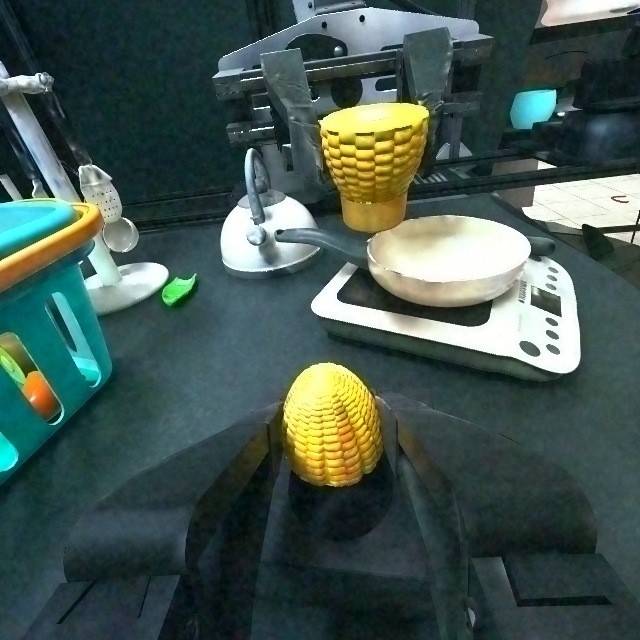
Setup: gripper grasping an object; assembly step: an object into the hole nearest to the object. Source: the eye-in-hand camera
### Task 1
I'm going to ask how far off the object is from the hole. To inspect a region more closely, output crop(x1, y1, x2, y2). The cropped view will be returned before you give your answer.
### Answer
crop(170, 340, 460, 630)
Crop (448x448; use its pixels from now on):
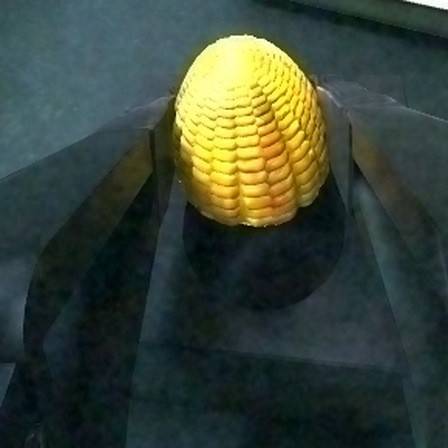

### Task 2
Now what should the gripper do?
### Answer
Move the object 9 mm toward the viewer. Then push it straight in.

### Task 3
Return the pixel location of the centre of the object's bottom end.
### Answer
(252,153)

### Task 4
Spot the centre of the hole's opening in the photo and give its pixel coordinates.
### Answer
(262,218)

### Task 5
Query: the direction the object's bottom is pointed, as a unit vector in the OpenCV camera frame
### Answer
[0.12, 0.79, 0.61]

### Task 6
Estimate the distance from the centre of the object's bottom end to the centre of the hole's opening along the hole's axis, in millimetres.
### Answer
16

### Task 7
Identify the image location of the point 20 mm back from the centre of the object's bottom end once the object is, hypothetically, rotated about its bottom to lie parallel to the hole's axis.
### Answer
(244,102)
